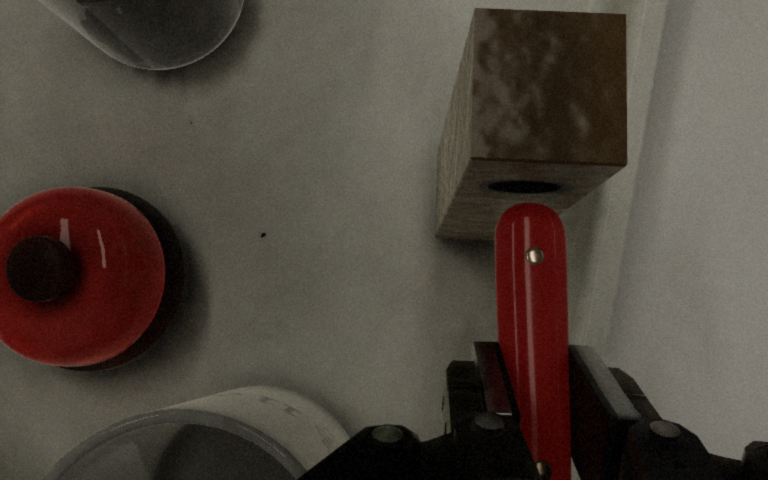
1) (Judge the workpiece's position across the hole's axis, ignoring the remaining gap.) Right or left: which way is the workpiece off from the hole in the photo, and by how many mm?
Right, 1 mm
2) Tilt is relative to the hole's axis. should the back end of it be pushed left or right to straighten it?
left
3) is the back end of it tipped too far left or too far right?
right
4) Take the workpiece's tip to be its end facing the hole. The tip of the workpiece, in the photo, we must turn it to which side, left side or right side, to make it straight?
right
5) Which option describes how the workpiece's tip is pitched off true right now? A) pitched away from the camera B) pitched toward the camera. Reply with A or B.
A
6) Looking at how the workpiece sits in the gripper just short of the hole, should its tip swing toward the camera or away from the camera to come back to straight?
Its tip should swing 9° toward the camera.
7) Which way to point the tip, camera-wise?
Toward the camera.
